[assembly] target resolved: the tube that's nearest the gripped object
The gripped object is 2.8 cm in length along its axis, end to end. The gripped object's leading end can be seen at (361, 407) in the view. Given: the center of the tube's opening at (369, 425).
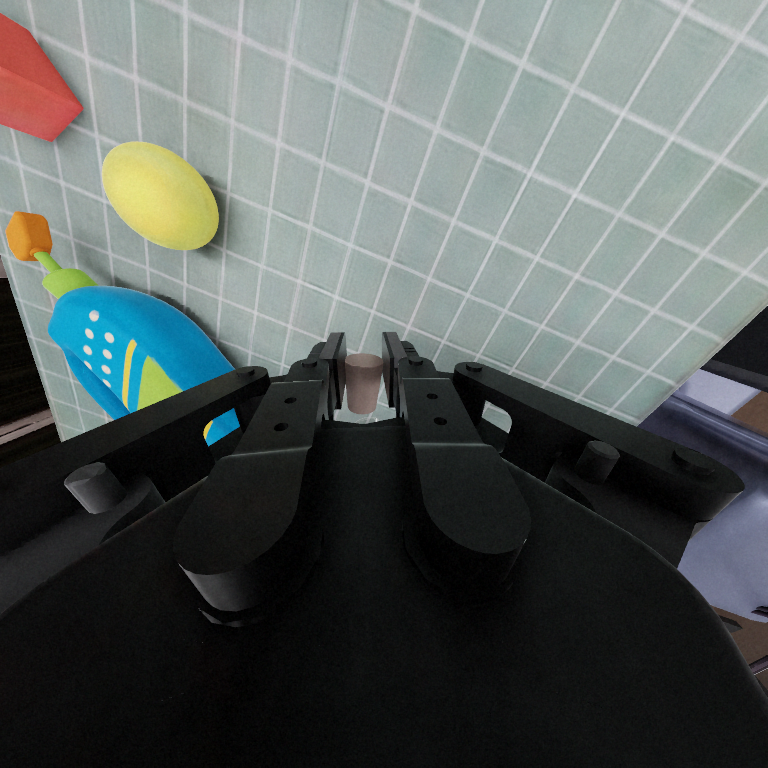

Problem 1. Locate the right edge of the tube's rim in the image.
(383, 424)
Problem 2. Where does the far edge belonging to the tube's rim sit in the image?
(369, 417)
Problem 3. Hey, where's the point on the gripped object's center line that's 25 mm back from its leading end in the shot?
(363, 364)
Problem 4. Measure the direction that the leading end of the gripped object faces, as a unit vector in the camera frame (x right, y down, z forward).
[-0.08, 0.90, 0.44]
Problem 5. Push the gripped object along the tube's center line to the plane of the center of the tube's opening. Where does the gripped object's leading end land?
(363, 431)
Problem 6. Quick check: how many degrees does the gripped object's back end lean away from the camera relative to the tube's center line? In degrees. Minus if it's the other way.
-1
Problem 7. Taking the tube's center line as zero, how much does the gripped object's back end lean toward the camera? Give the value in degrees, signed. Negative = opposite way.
1
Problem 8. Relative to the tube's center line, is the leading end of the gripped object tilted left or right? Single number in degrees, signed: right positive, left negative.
-5
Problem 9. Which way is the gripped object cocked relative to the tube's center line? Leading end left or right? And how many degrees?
left, 5 degrees
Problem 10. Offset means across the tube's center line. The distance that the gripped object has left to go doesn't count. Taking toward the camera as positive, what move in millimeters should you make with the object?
-5 mm
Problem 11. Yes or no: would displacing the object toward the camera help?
No
